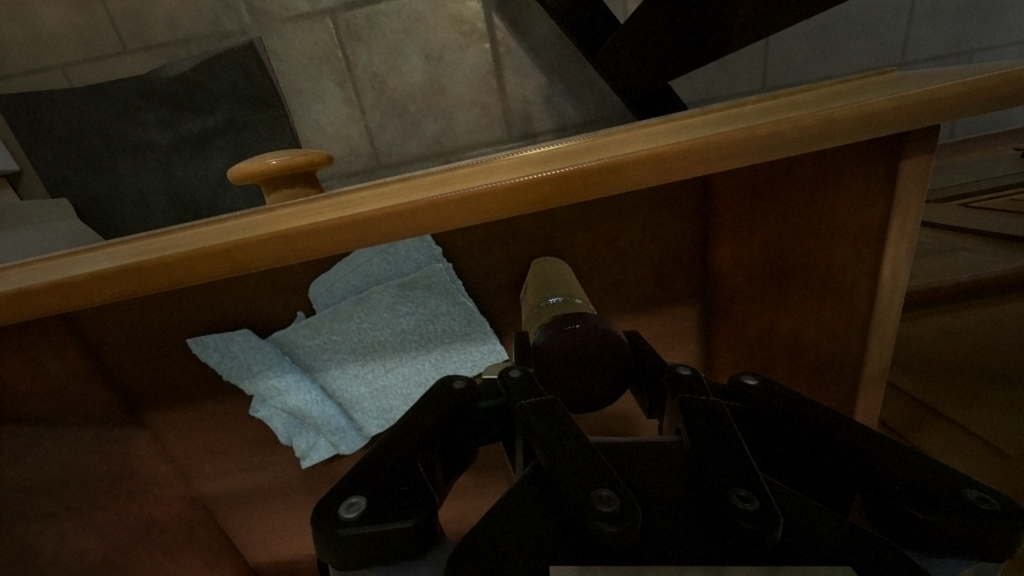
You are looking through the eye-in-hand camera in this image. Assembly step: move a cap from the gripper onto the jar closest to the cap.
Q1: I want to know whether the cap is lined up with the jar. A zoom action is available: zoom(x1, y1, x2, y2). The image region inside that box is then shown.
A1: zoom(460, 220, 660, 420)
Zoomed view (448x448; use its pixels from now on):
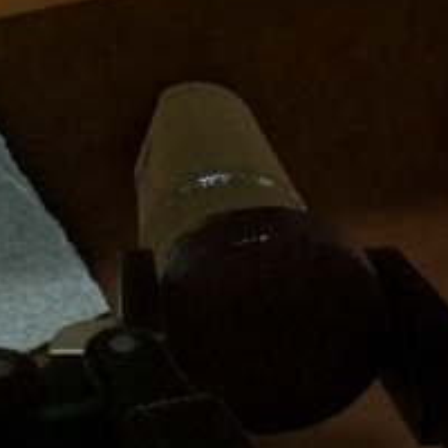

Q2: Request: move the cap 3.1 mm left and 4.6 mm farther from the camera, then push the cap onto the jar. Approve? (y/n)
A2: Yes. It's already straight, so go ahead.

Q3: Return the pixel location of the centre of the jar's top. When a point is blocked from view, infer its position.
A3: [237, 277]

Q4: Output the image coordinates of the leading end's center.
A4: [262, 305]

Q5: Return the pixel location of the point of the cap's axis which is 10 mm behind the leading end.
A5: [272, 335]

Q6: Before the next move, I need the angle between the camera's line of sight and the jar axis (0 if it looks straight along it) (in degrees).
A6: 31 degrees

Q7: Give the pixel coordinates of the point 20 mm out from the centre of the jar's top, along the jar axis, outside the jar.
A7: [253, 326]

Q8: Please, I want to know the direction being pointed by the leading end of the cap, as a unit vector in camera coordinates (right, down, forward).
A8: [-0.01, -0.37, 0.93]

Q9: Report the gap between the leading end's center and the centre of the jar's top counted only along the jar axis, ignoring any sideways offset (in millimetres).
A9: 20.8 mm

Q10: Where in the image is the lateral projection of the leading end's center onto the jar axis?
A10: [253, 329]

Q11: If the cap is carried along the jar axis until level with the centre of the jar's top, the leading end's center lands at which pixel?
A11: [245, 255]
